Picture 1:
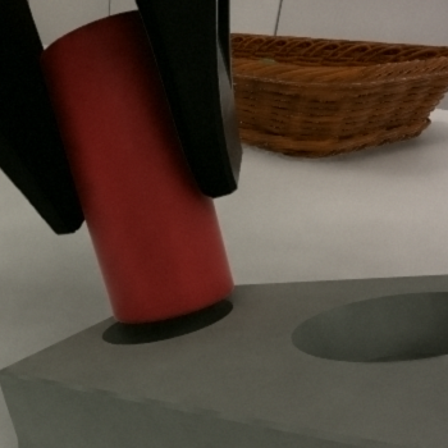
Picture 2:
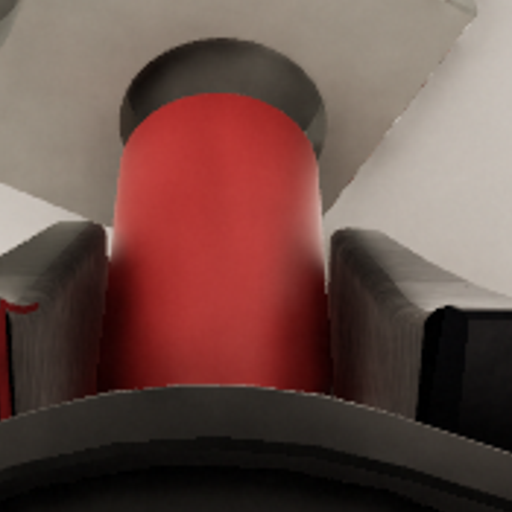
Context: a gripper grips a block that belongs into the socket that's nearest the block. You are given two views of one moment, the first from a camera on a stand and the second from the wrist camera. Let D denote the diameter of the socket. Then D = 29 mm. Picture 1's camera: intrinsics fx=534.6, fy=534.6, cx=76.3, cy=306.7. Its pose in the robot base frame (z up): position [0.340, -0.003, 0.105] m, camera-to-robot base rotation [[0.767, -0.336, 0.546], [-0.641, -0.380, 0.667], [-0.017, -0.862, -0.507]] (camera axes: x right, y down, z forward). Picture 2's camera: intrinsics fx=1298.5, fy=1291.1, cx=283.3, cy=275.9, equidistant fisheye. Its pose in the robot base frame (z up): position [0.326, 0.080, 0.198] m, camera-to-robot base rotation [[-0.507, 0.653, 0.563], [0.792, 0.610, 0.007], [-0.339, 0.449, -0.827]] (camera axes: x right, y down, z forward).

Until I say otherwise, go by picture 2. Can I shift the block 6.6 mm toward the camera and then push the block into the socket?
Yes. It's already straight, so go ahead.
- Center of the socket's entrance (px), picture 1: (165, 319)
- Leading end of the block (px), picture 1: (173, 302)
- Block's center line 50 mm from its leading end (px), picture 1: (112, 79)
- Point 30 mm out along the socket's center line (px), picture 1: (130, 184)
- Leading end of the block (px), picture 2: (218, 172)
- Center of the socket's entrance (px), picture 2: (222, 127)
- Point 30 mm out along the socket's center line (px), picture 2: (216, 266)
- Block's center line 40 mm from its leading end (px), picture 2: (215, 374)
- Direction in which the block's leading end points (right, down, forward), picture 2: [-0.03, -0.66, 0.75]
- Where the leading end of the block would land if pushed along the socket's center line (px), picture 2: (219, 164)
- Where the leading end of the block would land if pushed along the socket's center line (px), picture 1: (175, 310)
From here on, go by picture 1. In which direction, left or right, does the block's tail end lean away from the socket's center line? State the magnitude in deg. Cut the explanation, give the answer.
Left, 1°
